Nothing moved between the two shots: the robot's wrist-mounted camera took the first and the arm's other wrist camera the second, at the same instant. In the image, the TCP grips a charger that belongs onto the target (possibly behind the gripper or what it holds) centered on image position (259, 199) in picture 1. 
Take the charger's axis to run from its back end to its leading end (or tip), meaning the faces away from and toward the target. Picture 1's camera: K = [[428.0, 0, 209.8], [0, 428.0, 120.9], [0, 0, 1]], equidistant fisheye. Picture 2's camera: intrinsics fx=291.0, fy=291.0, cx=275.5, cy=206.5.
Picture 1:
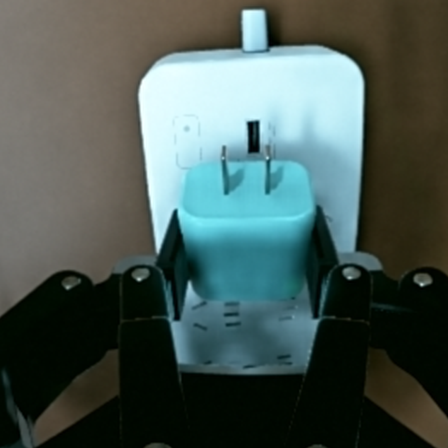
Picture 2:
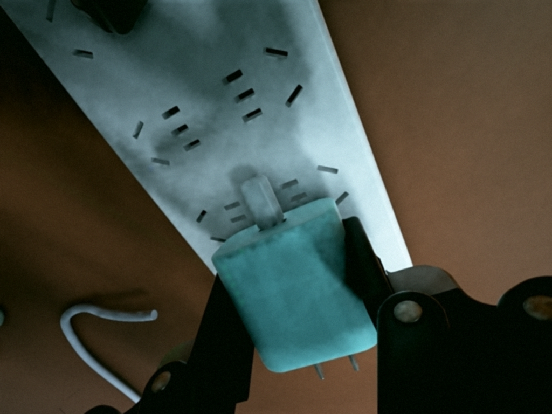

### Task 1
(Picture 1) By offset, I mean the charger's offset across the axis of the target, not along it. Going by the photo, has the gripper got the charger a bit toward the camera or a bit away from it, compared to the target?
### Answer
A bit toward the camera, 5.3 mm.

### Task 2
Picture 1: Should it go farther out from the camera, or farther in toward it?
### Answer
Farther out from the camera, 5.3 mm.

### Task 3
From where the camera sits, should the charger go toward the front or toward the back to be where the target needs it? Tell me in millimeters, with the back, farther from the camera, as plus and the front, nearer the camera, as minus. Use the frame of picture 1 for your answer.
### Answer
+5.3 mm

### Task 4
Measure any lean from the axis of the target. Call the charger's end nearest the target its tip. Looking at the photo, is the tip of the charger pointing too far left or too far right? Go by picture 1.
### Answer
It's pointing too far right.

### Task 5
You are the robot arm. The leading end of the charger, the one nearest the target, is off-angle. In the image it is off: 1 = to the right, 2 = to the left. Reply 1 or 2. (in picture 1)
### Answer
1

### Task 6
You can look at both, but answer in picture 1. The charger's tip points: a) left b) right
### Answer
b

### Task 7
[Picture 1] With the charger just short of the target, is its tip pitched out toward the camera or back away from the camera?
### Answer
Out toward the camera

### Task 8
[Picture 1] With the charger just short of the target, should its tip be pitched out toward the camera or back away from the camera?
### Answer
Back away from the camera

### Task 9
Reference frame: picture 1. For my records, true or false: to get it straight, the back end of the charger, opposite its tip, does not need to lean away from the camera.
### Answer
True

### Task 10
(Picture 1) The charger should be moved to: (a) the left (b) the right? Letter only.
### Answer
b

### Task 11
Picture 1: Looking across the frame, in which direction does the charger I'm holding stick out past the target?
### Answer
To the left.

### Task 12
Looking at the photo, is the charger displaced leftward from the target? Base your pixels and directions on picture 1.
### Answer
Yes
